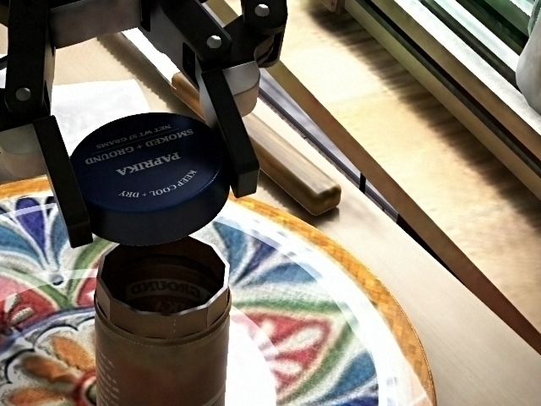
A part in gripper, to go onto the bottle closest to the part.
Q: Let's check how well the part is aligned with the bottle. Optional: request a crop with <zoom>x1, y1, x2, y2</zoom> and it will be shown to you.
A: <zoom>0, 90, 280, 370</zoom>
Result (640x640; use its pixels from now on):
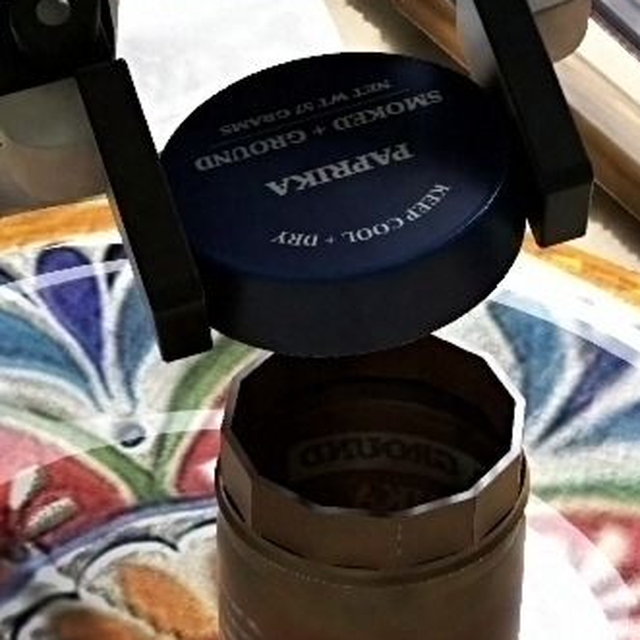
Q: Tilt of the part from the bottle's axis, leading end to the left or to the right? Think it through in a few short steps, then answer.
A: Leading end at (347, 233)
10 mm back along its center line: (337, 179)
If it were straight, that would be at (348, 176)
The difference has a component of 10.4 px to the left
At about 7.23 px/mm, that's 10.4 / 7.23 = 1.4 mm
Its back end leans asin(1.4 / 10) = 8° that way, so its leading end points to the right
Answer: Right
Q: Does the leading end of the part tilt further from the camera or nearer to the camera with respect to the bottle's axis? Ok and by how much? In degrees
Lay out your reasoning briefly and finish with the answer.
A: If it were straight, the part would be seen about 52° from end-on
It's seen about 50° from end-on
Its back end leans 52 - 50 = 2° nearer to the camera, so its leading end points further from the camera
Answer: Further, 2 degrees
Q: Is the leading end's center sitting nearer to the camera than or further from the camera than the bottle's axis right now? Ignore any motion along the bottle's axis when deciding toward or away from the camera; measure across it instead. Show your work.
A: Leading end at (347, 233), bottle at (374, 413)
Gap along the axis ≈ 28.5 mm
Pushed straight on, it lands at (343, 385)
Its miss has a component of 27.3 px further from the camera
Scale that way ≈ 4.51 px/mm
Offset = 27.3 / 4.51 = 6.1 mm
Answer: Further
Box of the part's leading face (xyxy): [168, 120, 525, 357]
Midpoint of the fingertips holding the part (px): (381, 289)
